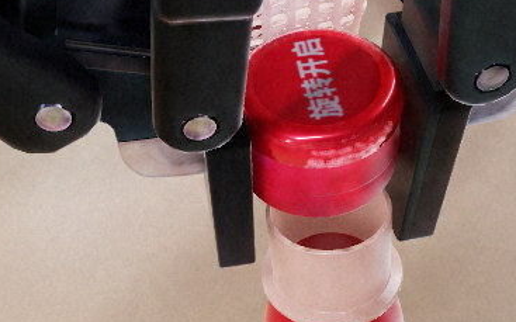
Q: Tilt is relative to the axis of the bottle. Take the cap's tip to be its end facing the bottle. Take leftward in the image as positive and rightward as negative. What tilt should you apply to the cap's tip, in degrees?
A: -2°

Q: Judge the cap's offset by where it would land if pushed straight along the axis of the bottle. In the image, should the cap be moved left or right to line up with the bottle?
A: Right

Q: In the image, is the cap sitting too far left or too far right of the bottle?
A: Left

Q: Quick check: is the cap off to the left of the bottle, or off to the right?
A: It's off to the left.

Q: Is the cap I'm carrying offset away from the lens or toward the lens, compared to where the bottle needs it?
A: It's offset away from the lens.

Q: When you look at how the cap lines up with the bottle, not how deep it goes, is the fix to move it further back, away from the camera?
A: No

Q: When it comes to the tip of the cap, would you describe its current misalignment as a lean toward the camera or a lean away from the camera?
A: Away
